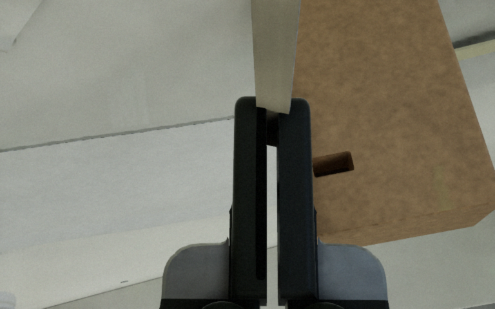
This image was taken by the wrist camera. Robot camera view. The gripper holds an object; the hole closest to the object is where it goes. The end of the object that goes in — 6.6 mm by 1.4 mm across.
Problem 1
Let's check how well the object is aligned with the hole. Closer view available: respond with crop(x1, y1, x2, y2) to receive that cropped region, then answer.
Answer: crop(140, 10, 410, 280)
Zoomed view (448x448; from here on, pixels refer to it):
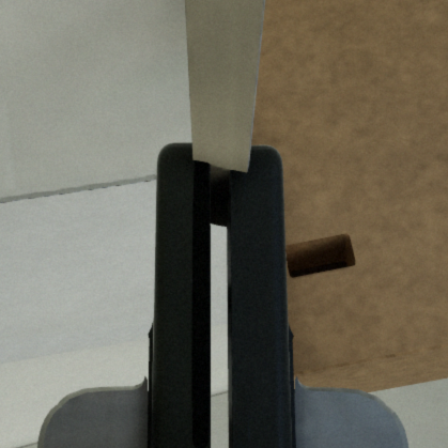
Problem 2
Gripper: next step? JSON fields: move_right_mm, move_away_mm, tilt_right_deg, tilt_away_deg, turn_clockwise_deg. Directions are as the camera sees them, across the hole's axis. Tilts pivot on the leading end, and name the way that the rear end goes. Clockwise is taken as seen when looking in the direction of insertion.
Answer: {"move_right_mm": 14.1, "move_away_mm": 0.4, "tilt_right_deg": -6, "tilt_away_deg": 1, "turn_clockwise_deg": -22}
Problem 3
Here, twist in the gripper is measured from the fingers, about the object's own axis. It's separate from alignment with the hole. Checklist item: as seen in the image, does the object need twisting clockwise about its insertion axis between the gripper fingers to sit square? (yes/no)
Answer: No
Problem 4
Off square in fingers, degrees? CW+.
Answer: +12.1°
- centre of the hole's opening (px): [319, 255]
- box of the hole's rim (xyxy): [283, 232, 356, 278]
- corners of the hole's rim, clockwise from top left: [283, 245], [348, 232], [356, 265], [290, 278]
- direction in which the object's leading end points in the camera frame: [0.03, 0.32, 0.95]
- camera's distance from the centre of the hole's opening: 14.8 cm
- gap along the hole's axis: 24 mm
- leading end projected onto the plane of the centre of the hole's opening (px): [234, 270]
